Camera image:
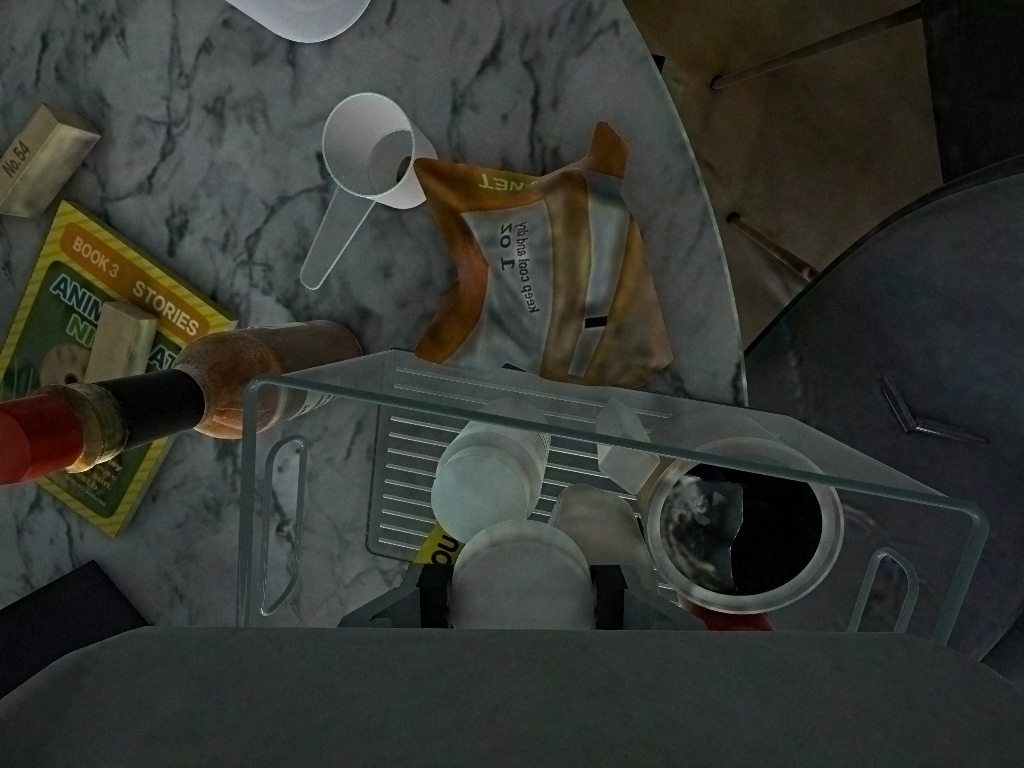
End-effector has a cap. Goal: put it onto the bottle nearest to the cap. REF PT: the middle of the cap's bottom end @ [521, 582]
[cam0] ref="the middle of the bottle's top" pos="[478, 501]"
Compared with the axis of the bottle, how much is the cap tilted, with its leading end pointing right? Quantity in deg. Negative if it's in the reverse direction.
-7
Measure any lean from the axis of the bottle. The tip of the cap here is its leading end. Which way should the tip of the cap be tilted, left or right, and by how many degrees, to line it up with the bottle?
Right, 7 degrees
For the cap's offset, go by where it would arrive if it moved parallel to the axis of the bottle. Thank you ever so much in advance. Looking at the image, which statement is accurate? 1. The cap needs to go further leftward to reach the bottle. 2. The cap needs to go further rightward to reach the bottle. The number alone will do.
1
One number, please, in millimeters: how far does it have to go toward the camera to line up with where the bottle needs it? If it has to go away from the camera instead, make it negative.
+4 mm
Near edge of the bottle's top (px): [492, 457]
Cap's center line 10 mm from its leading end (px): [521, 600]
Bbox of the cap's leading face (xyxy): [453, 519, 589, 641]
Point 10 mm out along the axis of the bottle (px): [472, 512]
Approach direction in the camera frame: [0.14, -0.19, 0.97]
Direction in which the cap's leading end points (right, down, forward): [0.01, -0.20, 0.98]
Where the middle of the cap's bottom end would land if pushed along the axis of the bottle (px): [531, 531]
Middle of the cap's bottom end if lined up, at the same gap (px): [456, 546]
